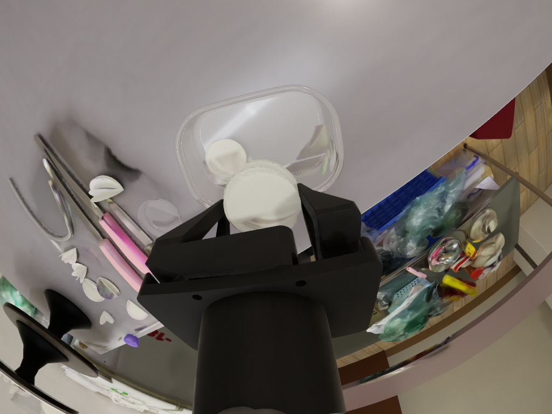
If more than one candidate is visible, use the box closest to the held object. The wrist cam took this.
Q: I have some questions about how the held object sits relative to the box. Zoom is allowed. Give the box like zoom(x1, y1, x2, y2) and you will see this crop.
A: zoom(130, 10, 430, 310)
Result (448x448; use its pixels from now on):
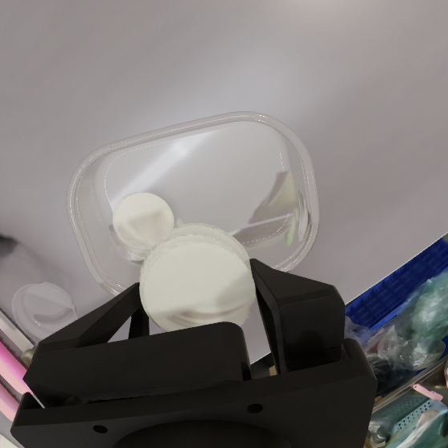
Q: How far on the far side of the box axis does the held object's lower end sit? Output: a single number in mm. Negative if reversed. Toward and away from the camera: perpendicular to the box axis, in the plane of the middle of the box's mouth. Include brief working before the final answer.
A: Leading end at (198,268), box at (191,217)
Gap along the axis ≈ 14.6 mm
Pushed straight in, it lands at (199,257)
Its miss has a component of 38.5 px away from the camera
Scale that way ≈ 1.66 px/mm
Offset = 38.5 / 1.66 = 23.2 mm
Answer: 23.2
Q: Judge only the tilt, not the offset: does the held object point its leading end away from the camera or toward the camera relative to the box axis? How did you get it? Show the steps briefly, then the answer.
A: If it were straight, the held object would be seen about 27° from end-on
It's seen about 23° from end-on
Its rear end leans 27 - 23 = 4° toward the camera, so its leading end points away from the camera
Answer: Away
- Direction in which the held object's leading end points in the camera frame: [-0.02, -0.46, 0.89]
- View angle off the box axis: 19°
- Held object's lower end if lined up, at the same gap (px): (189,226)
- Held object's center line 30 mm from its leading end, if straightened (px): (196,297)
